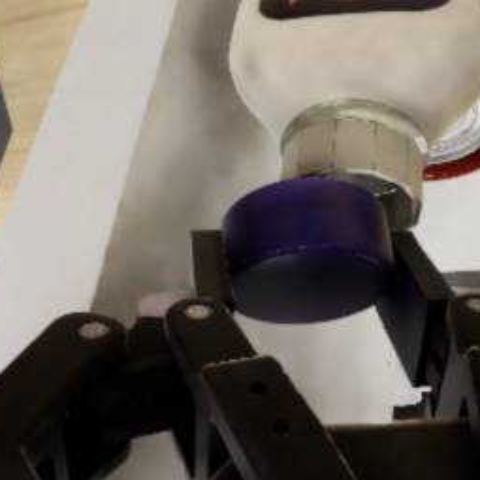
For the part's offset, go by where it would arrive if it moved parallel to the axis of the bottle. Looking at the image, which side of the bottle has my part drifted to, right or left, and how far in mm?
Left, 11 mm

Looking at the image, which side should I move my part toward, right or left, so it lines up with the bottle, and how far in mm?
Right, 11 mm

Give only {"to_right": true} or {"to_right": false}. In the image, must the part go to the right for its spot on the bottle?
{"to_right": true}

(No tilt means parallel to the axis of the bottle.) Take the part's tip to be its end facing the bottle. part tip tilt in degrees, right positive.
-11

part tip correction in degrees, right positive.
11

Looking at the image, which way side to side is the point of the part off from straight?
Left

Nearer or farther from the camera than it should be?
nearer

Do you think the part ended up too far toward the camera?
Yes
